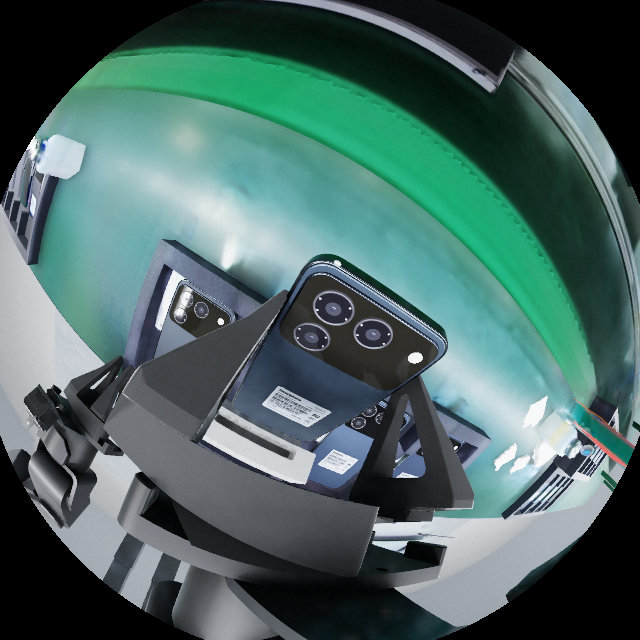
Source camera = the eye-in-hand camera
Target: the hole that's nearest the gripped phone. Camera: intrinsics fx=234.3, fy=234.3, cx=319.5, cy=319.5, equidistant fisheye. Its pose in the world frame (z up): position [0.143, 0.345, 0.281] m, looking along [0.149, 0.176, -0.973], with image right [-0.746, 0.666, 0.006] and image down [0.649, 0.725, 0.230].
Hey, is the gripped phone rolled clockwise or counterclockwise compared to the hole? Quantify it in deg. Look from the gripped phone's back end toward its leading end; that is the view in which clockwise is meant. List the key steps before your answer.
Across its leading end, its midline runs from (238, 407) to (302, 438)
Matched to the hole, that would run from (238, 406) to (302, 439)
So it's rolled about 2° counterclockwise
So: 2° counterclockwise
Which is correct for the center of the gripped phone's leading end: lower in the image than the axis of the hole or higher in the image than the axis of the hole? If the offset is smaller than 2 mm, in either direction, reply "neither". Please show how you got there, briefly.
Leading end at (271, 423), hole at (256, 437)
Gap along the axis ≈ 10.0 mm
Pushed straight in, it lands at (268, 425)
Its miss has a component of 13.1 px up in the image
Scale that way ≈ 1.04 px/mm
Offset = 13.1 / 1.04 = 12.6 mm
So: higher
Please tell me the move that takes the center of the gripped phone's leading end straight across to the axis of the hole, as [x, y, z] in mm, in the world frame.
[9.8, -3.0, 12.7]
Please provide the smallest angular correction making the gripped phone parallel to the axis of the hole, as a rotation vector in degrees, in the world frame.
[-2, 6, -1]
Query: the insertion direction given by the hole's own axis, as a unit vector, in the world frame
[0.80, 0.22, -0.56]
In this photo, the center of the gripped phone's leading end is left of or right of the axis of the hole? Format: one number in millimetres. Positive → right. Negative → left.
10.3
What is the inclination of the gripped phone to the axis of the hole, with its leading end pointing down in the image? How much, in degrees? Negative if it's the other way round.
7
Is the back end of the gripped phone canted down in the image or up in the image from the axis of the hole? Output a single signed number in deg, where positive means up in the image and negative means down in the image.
7
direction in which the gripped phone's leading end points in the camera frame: [-0.46, 0.63, 0.62]
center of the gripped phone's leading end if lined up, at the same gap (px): (258, 435)
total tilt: 7°
